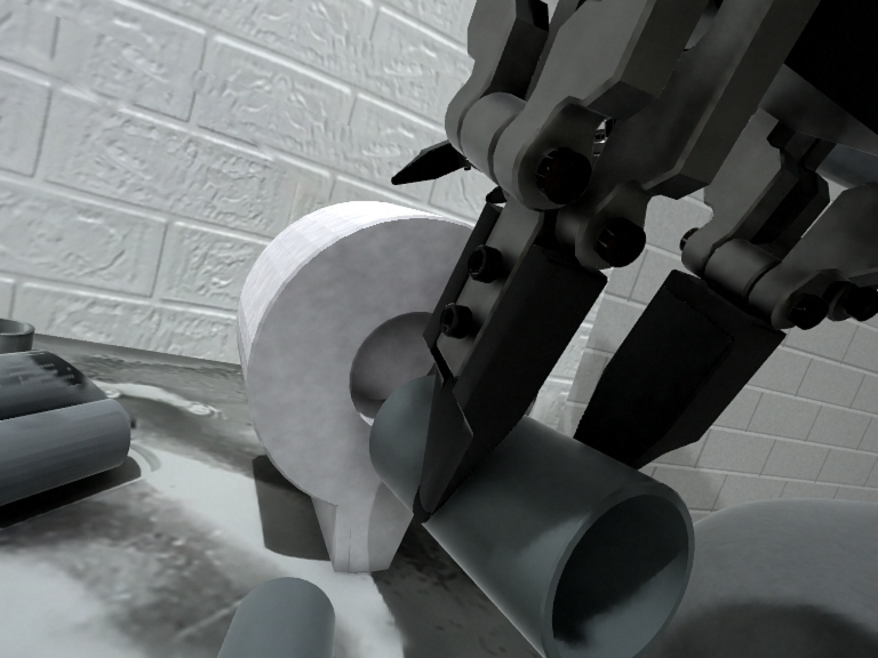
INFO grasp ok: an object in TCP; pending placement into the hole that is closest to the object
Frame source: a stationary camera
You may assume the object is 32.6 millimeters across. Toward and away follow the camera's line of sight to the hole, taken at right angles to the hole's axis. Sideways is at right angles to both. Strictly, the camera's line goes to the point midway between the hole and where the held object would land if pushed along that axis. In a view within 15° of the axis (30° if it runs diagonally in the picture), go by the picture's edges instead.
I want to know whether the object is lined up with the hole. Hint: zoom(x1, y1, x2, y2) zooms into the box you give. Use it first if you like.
zoom(170, 118, 710, 658)
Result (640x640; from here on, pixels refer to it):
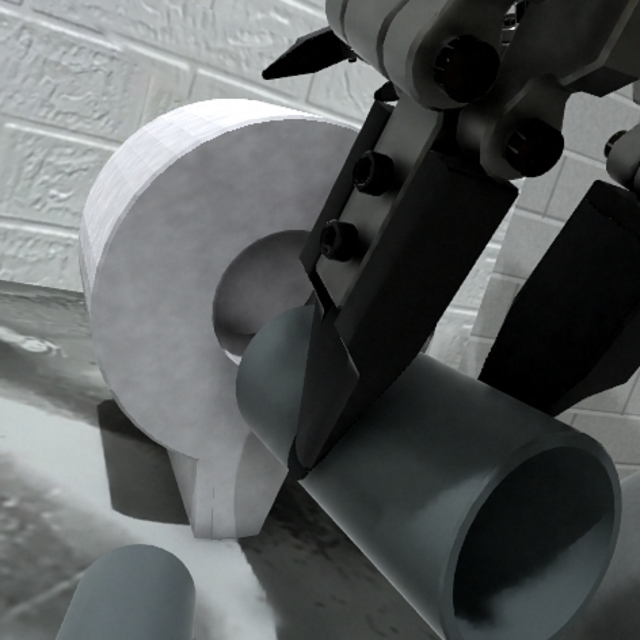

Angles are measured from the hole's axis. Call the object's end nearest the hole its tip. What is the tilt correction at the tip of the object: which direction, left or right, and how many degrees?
Right, 8.1°

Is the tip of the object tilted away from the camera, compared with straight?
Yes

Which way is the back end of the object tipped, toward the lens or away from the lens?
Toward the lens

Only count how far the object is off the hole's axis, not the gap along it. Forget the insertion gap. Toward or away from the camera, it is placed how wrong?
Too far away from the camera

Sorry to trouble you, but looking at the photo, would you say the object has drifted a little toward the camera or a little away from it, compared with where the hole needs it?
away
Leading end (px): x=304, y=375
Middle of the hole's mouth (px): x=289, y=305
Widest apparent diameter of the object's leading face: 148 px
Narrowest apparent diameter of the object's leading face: 121 px
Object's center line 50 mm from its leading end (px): x=449, y=484
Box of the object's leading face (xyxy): [235, 304, 365, 445]
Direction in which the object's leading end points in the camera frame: [-0.47, -0.16, 0.87]
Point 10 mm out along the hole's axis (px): x=305, y=322
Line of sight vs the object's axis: 34.1 degrees

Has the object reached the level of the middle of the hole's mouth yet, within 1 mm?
No
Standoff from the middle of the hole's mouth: 7.0 mm
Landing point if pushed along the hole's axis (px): x=292, y=361
